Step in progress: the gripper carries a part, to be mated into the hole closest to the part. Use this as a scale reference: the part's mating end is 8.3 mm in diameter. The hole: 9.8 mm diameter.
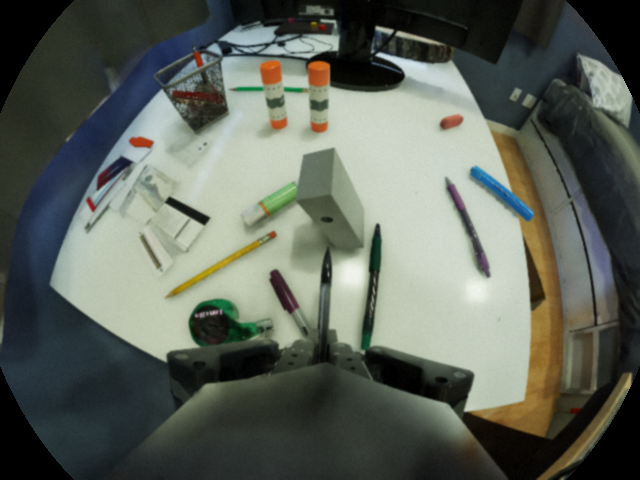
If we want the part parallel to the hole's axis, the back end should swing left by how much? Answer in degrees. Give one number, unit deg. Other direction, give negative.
1
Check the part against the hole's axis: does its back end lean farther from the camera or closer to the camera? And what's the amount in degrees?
4° farther
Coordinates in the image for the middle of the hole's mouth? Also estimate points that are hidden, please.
[326, 219]
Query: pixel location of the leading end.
[328, 247]
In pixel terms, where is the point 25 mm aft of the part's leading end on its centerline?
[326, 279]
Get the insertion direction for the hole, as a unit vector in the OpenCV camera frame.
[0.08, -0.91, 0.40]
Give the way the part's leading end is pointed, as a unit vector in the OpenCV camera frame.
[0.07, -0.94, 0.33]
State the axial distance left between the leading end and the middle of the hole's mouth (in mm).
22.5
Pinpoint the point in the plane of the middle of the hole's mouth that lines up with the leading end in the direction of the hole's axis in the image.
[330, 221]
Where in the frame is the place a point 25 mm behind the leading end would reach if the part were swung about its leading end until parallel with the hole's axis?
[325, 278]
